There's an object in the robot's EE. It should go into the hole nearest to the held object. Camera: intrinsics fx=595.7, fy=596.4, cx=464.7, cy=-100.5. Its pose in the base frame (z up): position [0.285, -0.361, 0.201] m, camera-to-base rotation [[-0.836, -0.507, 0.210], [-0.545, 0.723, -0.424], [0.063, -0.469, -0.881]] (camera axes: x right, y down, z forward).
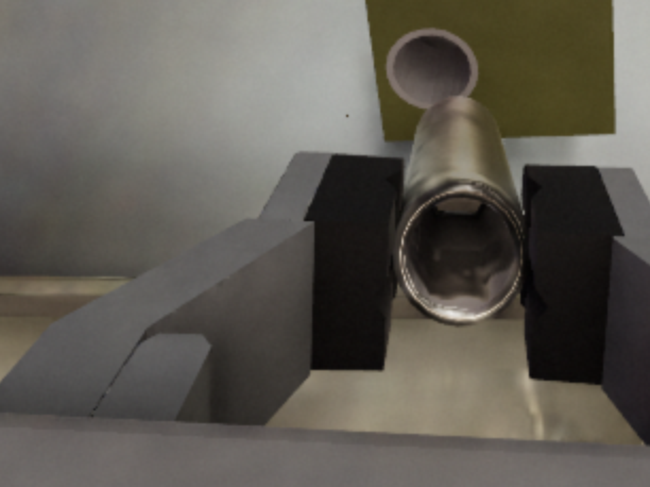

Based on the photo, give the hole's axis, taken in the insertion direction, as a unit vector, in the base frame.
[0.28, -0.63, -0.72]
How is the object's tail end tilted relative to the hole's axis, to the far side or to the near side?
near side
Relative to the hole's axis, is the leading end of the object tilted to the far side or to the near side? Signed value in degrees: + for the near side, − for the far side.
-22
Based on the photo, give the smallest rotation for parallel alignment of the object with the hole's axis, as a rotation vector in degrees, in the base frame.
[-20, -8, -1]
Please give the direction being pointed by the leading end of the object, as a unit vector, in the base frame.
[0.17, -0.33, -0.93]
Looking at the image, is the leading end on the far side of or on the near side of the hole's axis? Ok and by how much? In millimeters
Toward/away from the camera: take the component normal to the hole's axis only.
1.4 mm to the near side
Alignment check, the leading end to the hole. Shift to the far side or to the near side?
far side
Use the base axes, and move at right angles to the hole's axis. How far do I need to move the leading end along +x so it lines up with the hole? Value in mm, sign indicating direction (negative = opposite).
7.0
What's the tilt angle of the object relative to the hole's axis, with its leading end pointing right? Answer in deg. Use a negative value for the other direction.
-1
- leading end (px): (457, 137)
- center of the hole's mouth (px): (431, 70)
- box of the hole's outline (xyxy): [393, 35, 471, 103]
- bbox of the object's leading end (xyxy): [415, 95, 499, 181]
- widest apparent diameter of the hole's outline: 78 px
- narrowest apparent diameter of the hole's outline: 68 px
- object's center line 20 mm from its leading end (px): (458, 171)
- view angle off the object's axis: 16°
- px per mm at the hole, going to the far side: 3.6
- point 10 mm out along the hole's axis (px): (426, 93)
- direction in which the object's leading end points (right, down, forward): [-0.02, 0.11, 0.99]
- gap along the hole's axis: 25.7 mm
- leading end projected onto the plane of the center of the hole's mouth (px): (465, 70)
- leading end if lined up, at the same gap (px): (417, 136)
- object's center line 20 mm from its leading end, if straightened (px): (448, 212)
